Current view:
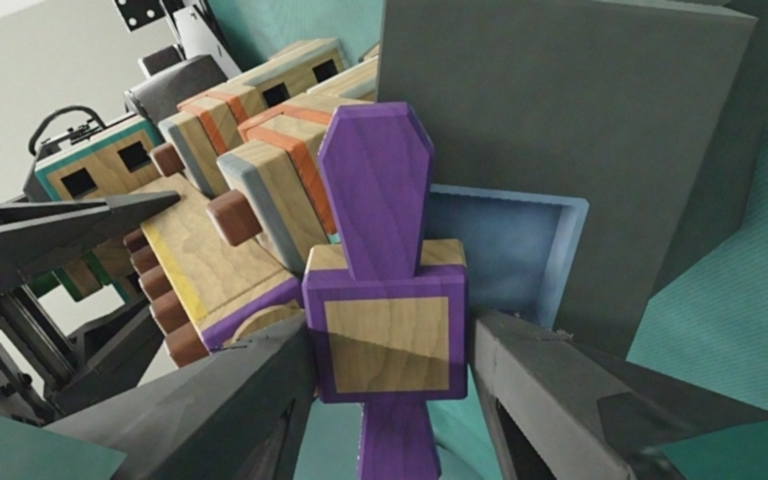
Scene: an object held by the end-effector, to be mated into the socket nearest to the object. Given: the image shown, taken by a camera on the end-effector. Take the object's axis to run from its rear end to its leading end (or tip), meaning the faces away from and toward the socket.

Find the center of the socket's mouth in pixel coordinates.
(482, 268)

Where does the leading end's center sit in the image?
(390, 301)

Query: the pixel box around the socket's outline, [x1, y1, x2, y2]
[396, 190, 580, 336]

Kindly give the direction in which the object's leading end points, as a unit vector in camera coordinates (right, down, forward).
[0.02, -0.50, 0.87]

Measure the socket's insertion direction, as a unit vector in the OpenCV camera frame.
[0.02, -0.49, 0.87]

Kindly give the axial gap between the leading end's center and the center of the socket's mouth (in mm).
2.4 mm

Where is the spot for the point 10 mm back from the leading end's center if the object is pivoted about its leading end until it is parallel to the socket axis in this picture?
(389, 329)

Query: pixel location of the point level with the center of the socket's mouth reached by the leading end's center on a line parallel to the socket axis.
(390, 294)

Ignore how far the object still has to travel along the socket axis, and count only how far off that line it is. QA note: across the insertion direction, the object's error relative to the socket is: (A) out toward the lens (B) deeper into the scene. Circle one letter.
B

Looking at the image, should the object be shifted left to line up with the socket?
No

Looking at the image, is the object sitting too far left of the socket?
Yes

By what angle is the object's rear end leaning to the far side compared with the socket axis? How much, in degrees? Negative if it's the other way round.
0

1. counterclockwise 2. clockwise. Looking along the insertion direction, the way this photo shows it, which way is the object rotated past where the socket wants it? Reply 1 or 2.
1

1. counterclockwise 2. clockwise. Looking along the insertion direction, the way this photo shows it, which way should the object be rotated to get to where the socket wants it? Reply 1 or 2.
2
